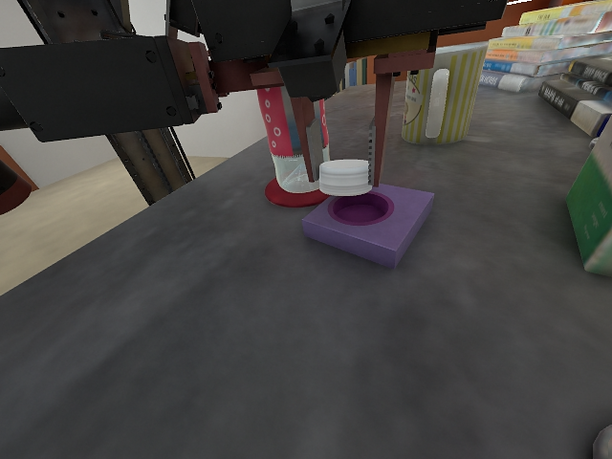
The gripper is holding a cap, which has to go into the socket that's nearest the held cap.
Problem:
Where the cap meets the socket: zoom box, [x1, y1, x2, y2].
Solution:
[310, 100, 460, 250]
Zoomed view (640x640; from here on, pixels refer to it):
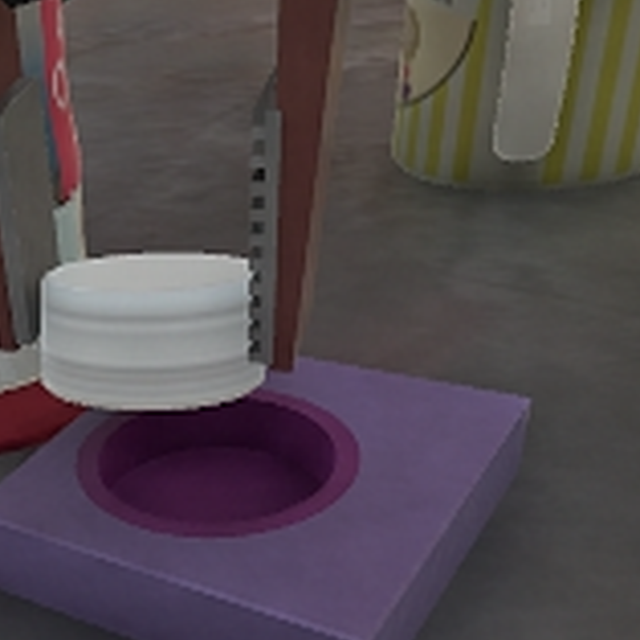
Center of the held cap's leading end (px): [151, 378]
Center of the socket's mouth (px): [213, 454]
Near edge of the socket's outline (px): [219, 523]
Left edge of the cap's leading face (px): [42, 380]
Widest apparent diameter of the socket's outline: 240 px
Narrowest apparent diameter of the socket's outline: 126 px
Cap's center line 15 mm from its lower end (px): [152, 294]
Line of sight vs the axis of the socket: 58°
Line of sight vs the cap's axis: 74°
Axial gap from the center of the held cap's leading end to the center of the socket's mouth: 12.1 mm
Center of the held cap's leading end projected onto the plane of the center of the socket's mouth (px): [154, 436]
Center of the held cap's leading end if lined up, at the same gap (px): [212, 395]
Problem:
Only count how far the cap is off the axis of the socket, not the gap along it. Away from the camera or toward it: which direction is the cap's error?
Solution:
Away from the camera.
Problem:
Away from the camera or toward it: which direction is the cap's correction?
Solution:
Toward the camera.
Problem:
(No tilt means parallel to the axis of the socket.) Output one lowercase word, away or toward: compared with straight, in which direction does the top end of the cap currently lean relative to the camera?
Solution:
away
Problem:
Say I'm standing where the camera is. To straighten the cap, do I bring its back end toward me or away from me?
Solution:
Toward
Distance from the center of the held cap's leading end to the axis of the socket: 13.0 mm
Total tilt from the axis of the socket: 13°
